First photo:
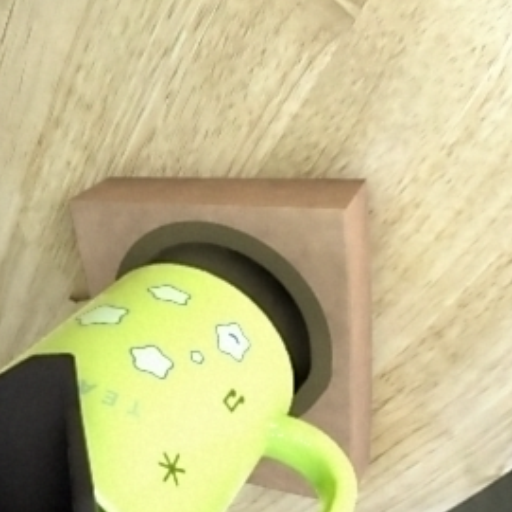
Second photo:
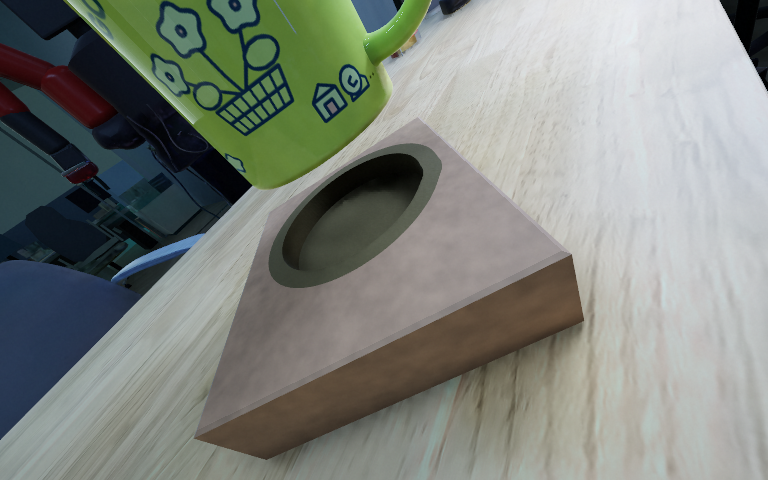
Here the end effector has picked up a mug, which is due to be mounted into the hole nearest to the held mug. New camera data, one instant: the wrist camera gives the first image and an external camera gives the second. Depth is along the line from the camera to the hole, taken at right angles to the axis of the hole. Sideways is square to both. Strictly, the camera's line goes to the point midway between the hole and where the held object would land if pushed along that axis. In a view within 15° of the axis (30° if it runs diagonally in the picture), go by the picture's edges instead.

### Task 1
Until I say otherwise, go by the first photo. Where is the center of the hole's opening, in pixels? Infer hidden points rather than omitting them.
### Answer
(216, 334)

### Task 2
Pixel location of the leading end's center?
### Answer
(193, 358)

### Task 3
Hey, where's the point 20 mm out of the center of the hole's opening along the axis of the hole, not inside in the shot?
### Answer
(194, 359)

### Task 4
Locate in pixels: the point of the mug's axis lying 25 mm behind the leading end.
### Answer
(160, 396)

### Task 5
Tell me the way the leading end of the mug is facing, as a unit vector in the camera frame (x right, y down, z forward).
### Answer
[0.55, -0.36, 0.75]

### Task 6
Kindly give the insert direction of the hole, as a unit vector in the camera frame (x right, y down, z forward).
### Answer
[0.55, -0.35, 0.76]

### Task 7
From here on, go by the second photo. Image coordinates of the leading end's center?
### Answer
(322, 136)

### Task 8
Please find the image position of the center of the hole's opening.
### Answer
(347, 204)

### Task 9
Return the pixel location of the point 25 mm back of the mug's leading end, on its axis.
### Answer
(288, 89)

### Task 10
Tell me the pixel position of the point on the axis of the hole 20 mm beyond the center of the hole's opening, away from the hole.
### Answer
(325, 175)

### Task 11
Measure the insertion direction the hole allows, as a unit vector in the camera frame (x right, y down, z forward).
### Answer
[0.49, 0.66, 0.57]

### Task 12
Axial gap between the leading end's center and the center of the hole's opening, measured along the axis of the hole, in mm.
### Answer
33.9 mm

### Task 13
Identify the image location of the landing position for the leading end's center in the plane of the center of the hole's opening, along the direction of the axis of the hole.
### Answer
(359, 187)

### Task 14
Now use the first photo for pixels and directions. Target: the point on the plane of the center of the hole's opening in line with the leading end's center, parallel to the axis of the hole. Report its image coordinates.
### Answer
(231, 315)

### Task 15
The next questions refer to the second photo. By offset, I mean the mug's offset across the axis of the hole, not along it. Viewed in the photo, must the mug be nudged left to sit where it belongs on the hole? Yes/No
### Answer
Yes

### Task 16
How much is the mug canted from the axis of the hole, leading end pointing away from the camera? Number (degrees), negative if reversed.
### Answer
0

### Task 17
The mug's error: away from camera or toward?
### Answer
Away from the camera.

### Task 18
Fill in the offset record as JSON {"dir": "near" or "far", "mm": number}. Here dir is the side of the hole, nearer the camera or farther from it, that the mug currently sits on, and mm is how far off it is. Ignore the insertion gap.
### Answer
{"dir": "far", "mm": 8.9}
